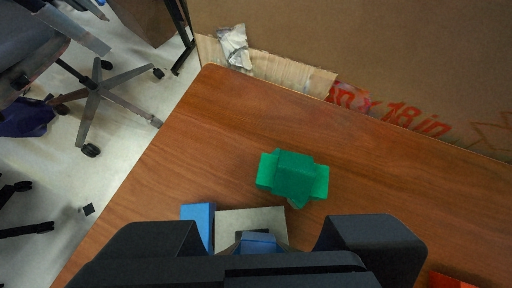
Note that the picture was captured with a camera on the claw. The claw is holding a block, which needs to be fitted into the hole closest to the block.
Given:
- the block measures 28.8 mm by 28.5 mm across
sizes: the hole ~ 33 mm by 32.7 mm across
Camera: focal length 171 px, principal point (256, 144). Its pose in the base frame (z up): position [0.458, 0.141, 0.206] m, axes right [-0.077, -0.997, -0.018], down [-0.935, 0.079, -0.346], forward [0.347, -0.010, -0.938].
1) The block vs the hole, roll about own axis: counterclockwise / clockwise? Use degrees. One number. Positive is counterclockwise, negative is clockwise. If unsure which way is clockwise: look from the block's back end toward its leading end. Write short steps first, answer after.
Across its leading end, its midline runs from (241, 247) to (272, 250)
Matched to the hole, that would run from (241, 250) to (272, 247)
So it's rolled about 9° clockwise
So: -9
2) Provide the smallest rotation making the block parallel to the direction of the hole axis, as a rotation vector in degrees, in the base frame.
[-1, 5, 0]
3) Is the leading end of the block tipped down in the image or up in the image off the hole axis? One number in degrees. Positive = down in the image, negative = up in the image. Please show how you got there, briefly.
Leading end at (257, 249)
10 mm back along its center line: (257, 253)
If it were straight, that would be at (256, 252)
The difference has a component of 1.1 px down in the image
At about 1.36 px/mm, that's 1.1 / 1.36 = 0.8 mm
Its back end leans asin(0.8 / 10) = 5° that way, so its leading end points up in the image
So: -5
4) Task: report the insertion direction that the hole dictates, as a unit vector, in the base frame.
[0.00, 0.00, -1.00]
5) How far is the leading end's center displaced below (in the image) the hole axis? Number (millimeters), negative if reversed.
-0.6
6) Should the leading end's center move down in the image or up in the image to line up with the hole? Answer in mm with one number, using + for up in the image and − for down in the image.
-0.6
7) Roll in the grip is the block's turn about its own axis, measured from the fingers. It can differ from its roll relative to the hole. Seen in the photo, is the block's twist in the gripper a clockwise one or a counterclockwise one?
It's a clockwise twist.
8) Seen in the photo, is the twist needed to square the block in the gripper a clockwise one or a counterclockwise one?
It's a counterclockwise twist.
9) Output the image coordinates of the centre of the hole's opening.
(252, 249)
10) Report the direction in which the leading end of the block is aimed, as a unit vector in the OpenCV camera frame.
[-0.01, 0.27, 0.96]
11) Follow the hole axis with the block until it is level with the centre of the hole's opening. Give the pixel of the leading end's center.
(257, 248)
